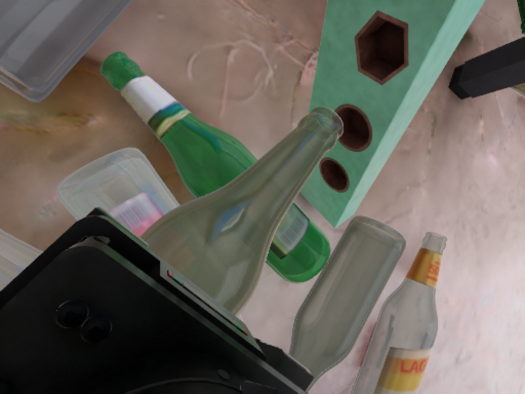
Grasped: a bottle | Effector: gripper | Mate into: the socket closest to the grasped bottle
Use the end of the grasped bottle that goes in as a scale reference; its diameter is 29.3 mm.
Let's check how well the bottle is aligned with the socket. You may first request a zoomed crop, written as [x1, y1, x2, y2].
[180, 0, 430, 250]
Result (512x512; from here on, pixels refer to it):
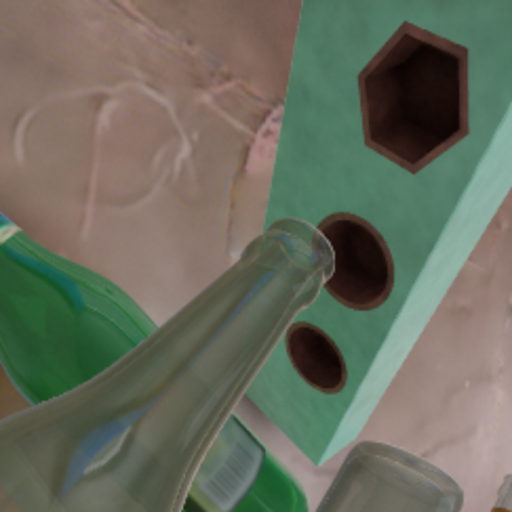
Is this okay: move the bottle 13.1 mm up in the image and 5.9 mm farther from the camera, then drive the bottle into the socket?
No. That move goes the wrong way. Swing the bottle's tail end 16° up in the image and 4° closer to the camera, pivoting on its leading end. Shift the bottle 13.1 mm down in the image and 5.9 mm farther from the camera. Then guide it straight in.
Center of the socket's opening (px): (349, 263)
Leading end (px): (304, 247)
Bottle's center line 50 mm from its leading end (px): (211, 350)
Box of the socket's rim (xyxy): [316, 220, 387, 304]
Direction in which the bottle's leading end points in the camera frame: [0.65, -0.73, 0.20]
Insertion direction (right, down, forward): [0.81, -0.50, 0.31]
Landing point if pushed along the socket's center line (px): (343, 225)
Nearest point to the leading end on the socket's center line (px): (312, 286)
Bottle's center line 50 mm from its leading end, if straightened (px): (187, 312)
